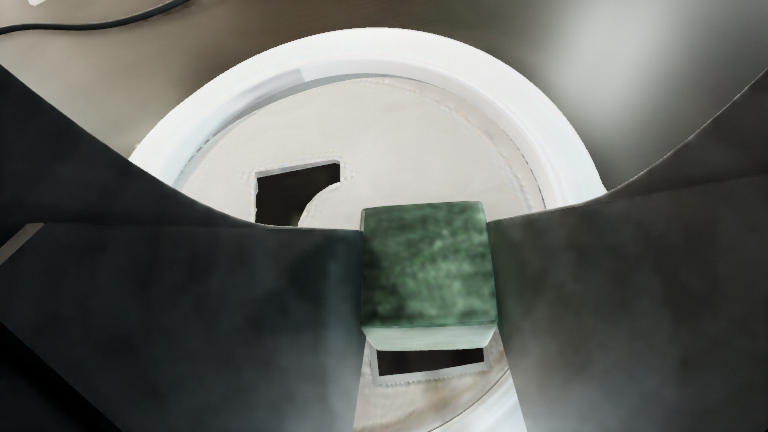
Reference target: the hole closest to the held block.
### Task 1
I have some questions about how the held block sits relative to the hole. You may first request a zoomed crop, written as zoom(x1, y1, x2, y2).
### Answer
zoom(330, 132, 630, 432)
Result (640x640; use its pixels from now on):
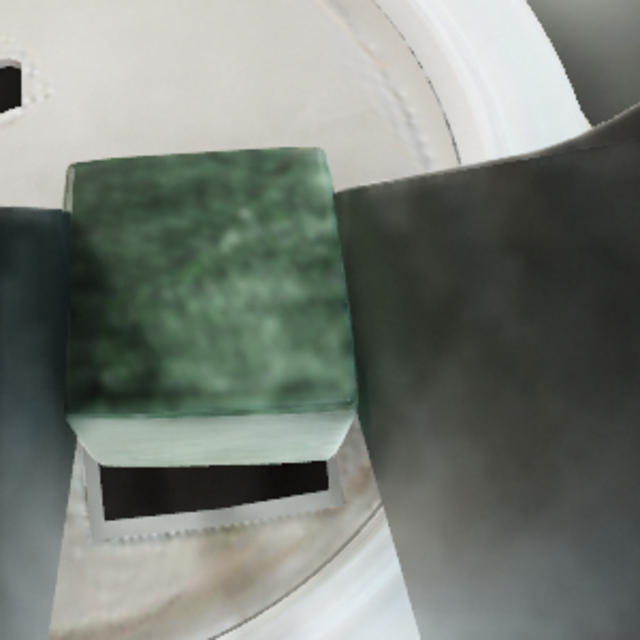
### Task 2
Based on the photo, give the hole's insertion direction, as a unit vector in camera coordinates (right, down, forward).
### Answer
[0.11, 0.43, 0.90]
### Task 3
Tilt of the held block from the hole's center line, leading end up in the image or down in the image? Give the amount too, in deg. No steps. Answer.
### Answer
1 degree down
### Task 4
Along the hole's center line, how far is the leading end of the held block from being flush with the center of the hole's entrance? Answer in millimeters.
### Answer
Can't tell exactly from nearly end-on: about 9 to 24 mm. A side view would settle it.
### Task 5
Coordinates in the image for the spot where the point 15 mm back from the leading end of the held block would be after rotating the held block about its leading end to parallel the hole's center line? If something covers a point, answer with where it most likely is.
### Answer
(206, 318)
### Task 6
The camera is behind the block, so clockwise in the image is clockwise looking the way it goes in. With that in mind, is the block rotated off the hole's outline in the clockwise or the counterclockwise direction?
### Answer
It's rotated off in the clockwise direction.
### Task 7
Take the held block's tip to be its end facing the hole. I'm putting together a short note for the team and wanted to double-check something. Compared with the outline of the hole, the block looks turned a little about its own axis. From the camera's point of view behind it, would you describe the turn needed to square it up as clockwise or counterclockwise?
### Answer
Counterclockwise
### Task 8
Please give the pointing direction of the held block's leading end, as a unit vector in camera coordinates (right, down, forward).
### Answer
[0.12, 0.45, 0.88]
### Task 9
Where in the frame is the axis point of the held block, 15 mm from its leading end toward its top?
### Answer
(204, 316)
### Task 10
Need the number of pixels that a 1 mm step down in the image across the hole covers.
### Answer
6.8
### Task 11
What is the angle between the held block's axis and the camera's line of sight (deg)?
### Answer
16
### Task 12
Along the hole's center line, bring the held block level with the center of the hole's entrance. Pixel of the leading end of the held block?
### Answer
(209, 381)
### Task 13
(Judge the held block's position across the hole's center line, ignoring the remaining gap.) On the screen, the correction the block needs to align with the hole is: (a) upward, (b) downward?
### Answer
(b) downward
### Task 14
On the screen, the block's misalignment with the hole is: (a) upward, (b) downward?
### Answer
(a) upward
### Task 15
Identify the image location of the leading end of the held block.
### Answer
(208, 352)
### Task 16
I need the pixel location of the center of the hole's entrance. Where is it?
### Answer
(198, 403)
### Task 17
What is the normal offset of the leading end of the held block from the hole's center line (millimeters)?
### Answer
3.6
